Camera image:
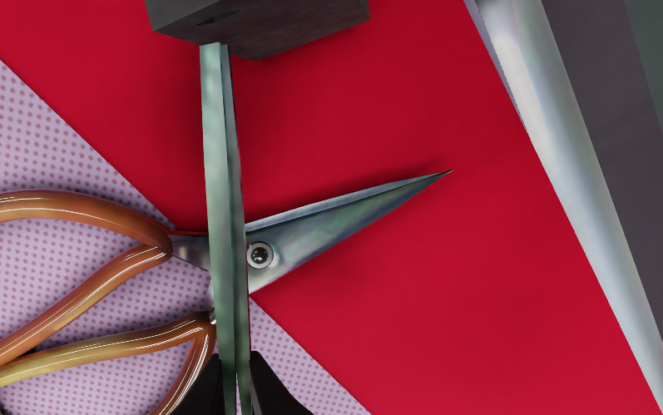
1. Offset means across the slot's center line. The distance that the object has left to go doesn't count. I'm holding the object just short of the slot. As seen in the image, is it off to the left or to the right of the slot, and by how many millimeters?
To the left, 2.2 mm
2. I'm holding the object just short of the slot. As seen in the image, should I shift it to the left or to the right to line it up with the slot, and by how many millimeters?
To the right, 2.2 mm
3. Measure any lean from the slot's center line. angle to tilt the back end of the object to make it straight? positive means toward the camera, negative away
-2.1°
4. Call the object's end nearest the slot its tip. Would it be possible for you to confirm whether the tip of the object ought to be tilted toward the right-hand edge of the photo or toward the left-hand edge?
It ought to be tilted toward the left-hand edge.
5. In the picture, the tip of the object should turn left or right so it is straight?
left
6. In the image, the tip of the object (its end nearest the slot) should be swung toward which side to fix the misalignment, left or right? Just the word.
left
